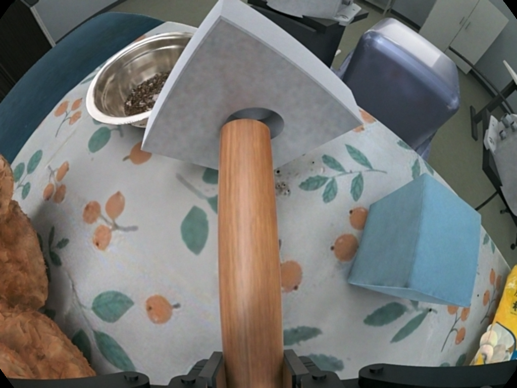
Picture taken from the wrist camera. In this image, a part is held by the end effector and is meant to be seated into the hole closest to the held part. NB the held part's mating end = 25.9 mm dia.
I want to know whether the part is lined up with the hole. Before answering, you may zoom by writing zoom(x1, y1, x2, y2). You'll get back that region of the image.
zoom(90, 50, 390, 350)
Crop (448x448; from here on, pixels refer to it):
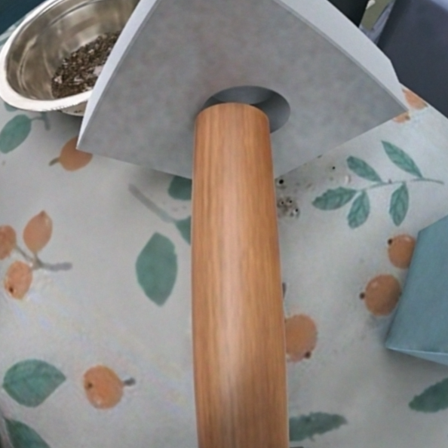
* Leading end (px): [232, 122]
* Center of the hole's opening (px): [246, 114]
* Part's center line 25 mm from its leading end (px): [233, 190]
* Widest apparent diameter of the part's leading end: 74 px
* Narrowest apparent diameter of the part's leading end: 38 px
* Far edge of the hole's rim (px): [246, 138]
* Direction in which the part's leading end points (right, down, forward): [-0.04, -0.97, 0.26]
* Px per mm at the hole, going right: 2.9
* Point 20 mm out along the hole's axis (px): [248, 166]
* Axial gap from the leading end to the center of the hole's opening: 1.1 mm
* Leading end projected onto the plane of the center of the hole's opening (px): [231, 120]
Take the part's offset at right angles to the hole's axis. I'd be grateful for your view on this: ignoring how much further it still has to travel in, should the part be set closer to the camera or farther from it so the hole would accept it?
closer
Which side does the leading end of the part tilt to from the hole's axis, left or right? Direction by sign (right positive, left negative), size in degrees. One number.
0.7
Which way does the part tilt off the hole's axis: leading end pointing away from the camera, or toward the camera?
Toward
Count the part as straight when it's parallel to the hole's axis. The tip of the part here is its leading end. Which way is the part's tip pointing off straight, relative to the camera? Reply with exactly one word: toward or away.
toward
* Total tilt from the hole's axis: 4.2°
